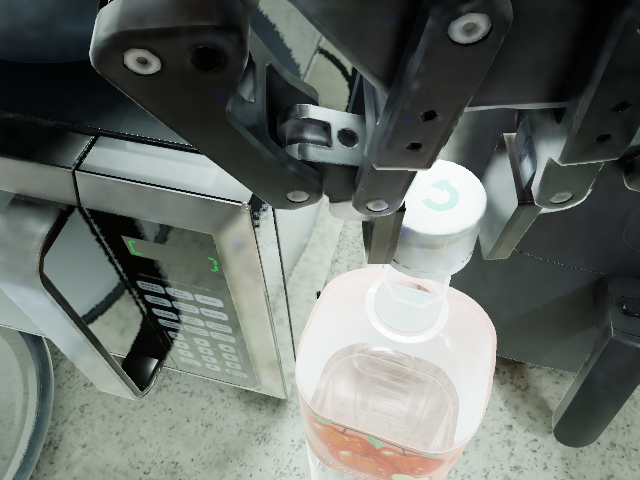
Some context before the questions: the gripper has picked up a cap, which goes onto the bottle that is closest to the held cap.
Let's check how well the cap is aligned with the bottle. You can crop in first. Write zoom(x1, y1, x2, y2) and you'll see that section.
zoom(320, 130, 550, 360)
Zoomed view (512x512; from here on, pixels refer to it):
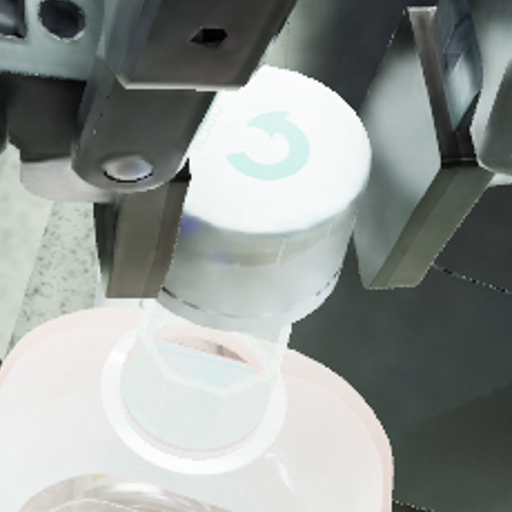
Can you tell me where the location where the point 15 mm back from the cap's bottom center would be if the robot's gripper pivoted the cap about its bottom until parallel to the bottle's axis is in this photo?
[248, 180]
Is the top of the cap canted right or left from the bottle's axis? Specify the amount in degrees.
1° left
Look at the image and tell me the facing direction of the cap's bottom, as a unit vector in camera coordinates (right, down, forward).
[0.04, 0.58, 0.82]
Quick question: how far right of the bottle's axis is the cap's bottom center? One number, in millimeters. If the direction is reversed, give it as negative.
-0.3
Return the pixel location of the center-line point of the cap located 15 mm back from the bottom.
[246, 180]
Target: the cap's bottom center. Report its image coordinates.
[232, 244]
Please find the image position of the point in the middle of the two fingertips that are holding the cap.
[249, 229]
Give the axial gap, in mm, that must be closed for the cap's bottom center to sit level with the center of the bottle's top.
25.5 mm
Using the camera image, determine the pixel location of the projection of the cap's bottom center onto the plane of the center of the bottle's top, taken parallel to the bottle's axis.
[211, 336]
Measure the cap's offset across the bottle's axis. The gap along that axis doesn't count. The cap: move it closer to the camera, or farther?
Farther
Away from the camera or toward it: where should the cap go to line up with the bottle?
Away from it
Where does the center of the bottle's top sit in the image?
[215, 328]
